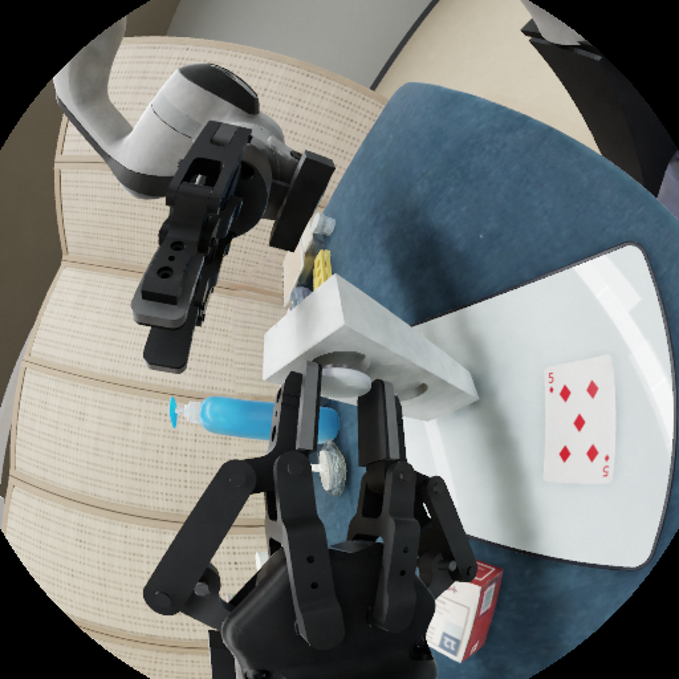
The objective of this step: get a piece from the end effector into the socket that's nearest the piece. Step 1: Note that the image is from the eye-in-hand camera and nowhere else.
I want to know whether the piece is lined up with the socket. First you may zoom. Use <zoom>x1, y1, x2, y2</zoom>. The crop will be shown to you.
<zoom>260, 300, 400, 440</zoom>
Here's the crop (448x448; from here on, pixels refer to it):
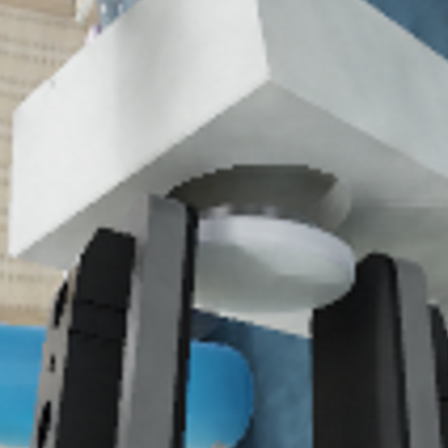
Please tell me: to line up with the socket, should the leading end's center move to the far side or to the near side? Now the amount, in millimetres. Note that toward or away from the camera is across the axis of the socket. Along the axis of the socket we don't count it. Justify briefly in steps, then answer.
Leading end at (253,231), socket at (250,217)
Gap along the axis ≈ 3.3 mm
Pushed straight in, it lands at (251,212)
Its miss has a component of 5.2 px to the near side
Scale that way ≈ 3.17 px/mm
Offset = 5.2 / 3.17 = 1.6 mm
Answer: far side, 1.6 mm
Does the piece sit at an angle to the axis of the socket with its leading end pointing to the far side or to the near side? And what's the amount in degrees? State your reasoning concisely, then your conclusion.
If it were straight, the piece would be seen about 63° from end-on
It's seen about 67° from end-on
Its rear end leans 67 - 63 = 4° to the far side, so its leading end points to the near side
Answer: near side, 4°
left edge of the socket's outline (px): (150,231)
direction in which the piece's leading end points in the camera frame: [0.05, -0.86, 0.50]
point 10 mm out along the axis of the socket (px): (259,277)
